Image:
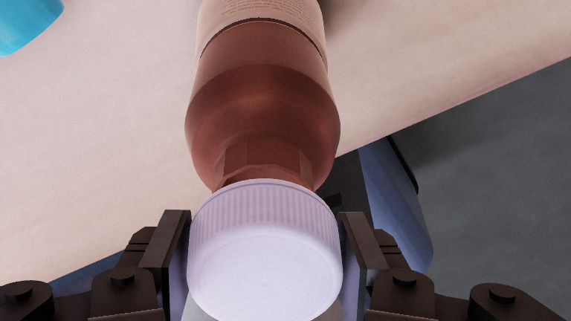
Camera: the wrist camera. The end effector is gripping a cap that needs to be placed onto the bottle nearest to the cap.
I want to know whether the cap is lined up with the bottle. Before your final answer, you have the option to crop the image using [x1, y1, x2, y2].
[120, 10, 430, 320]
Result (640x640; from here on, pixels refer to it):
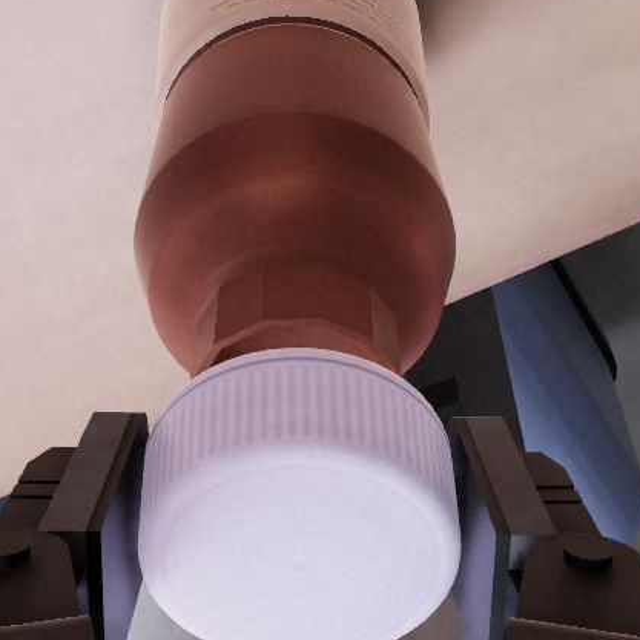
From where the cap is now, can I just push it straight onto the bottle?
Not yet. Shift the cap 16.7 mm away from the camera. Then guide it straight on.
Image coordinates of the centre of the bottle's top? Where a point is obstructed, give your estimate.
(296, 401)
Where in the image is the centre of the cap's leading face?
(298, 461)
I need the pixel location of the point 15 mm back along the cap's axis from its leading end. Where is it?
(297, 542)
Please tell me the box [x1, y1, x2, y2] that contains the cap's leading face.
[146, 342, 448, 563]
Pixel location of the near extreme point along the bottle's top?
(297, 317)
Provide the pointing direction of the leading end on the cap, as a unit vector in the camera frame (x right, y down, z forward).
[-0.02, -0.59, 0.81]
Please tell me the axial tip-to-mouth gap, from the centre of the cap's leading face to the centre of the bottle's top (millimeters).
30.5 mm
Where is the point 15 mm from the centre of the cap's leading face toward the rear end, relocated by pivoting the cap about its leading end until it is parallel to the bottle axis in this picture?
(298, 545)
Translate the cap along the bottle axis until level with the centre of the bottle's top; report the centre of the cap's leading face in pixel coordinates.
(299, 323)
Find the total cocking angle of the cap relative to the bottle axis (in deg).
2 degrees
